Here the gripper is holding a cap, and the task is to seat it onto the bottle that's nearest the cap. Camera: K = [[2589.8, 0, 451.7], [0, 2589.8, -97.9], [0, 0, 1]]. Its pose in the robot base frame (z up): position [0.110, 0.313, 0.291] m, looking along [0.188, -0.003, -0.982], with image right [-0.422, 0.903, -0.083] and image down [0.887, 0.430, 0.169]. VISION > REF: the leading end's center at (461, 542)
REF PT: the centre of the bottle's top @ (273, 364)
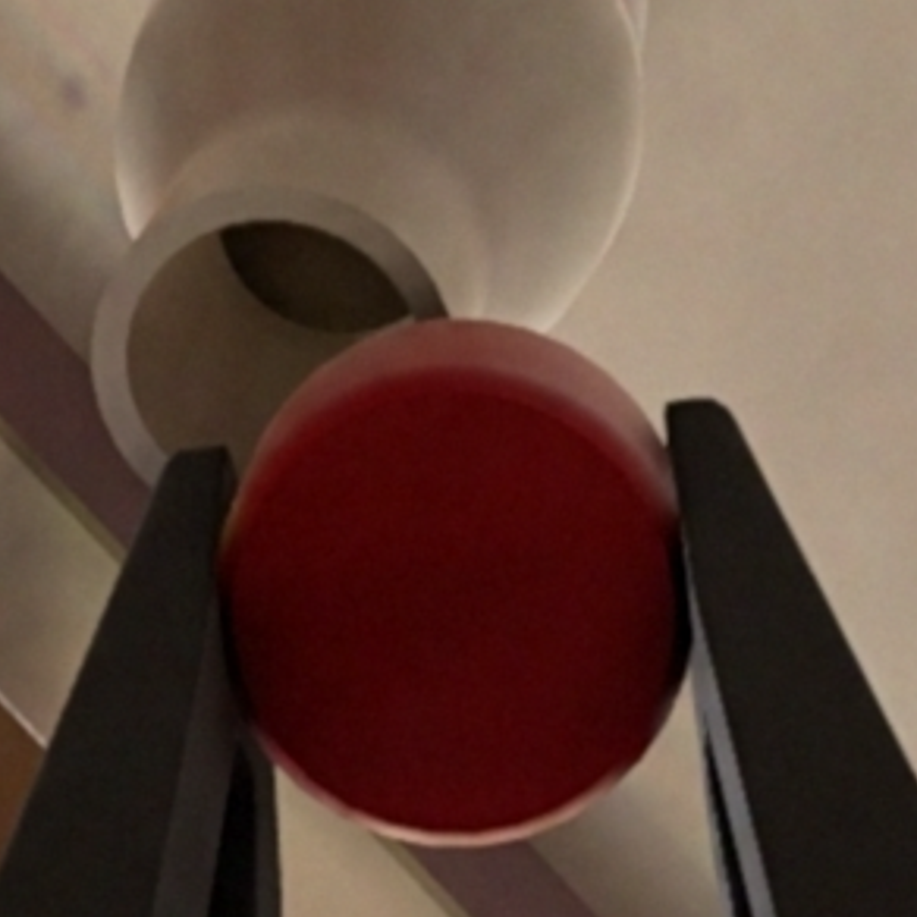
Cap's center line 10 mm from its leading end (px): (455, 589)
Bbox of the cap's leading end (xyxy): [237, 317, 687, 767]
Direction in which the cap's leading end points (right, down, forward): [0.04, 0.00, 1.00]
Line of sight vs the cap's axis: 14 deg
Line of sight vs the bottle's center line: 22 deg
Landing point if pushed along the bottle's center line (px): (468, 510)
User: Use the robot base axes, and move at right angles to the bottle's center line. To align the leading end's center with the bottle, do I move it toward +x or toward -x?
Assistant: -x
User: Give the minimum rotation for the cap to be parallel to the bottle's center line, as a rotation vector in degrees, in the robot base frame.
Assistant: [-2, 10, 0]
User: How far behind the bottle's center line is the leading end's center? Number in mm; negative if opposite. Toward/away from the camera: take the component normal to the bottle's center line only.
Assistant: 4.9
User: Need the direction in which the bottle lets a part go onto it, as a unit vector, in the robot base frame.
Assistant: [0.00, 0.00, -1.00]
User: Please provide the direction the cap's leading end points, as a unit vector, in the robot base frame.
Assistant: [0.17, 0.03, -0.98]
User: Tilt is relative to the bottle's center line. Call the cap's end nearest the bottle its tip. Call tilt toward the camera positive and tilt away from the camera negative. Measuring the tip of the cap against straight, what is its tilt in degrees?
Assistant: -10°
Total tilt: 10 deg
